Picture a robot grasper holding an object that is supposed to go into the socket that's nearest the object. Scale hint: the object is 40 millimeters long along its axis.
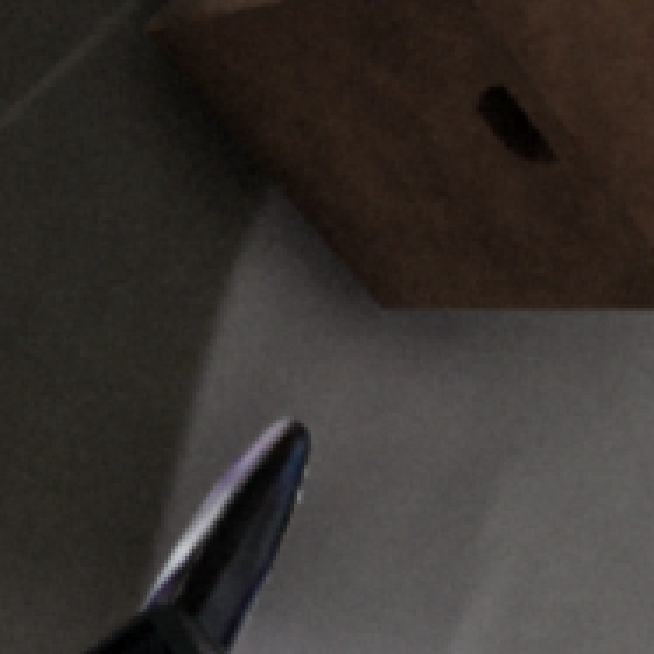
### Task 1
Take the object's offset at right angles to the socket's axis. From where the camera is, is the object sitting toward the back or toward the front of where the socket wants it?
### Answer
front
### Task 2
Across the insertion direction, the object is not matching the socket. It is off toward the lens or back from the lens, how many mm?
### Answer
Toward the lens, 1.9 mm.
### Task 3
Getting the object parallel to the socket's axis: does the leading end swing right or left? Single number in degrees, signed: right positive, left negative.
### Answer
7
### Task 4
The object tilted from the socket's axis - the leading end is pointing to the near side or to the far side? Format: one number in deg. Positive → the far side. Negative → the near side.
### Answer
11
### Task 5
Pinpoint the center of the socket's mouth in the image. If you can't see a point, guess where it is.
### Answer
[512, 126]
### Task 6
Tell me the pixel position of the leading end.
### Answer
[288, 426]
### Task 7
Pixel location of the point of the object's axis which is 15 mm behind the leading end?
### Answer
[206, 580]
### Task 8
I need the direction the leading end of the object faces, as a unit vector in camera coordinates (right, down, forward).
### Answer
[0.41, -0.80, 0.43]
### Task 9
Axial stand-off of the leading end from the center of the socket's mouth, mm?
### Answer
33.6 mm
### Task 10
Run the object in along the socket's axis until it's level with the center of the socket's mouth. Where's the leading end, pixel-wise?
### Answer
[516, 114]
